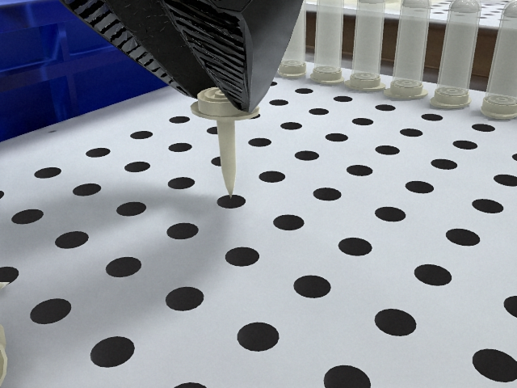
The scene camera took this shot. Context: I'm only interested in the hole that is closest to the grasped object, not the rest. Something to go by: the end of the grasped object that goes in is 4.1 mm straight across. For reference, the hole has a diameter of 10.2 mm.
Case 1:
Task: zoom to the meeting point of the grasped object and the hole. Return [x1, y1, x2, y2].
[170, 110, 300, 240]
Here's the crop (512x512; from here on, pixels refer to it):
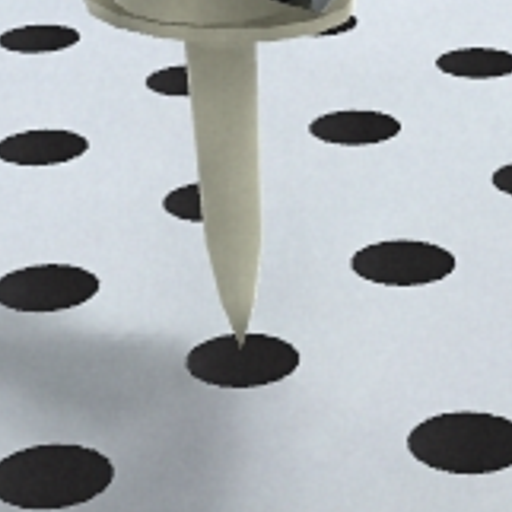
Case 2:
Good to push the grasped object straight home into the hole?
Yes. It's lined up and straight, so push it straight in.
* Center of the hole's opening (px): (242,359)
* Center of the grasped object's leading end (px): (241,349)
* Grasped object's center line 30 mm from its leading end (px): (219,31)
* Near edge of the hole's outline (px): (243,388)
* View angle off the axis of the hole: 61°
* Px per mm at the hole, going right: 11.2
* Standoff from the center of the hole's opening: 1.2 mm
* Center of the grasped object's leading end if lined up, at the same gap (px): (242,348)
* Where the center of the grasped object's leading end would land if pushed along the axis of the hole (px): (241,361)
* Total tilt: 2°
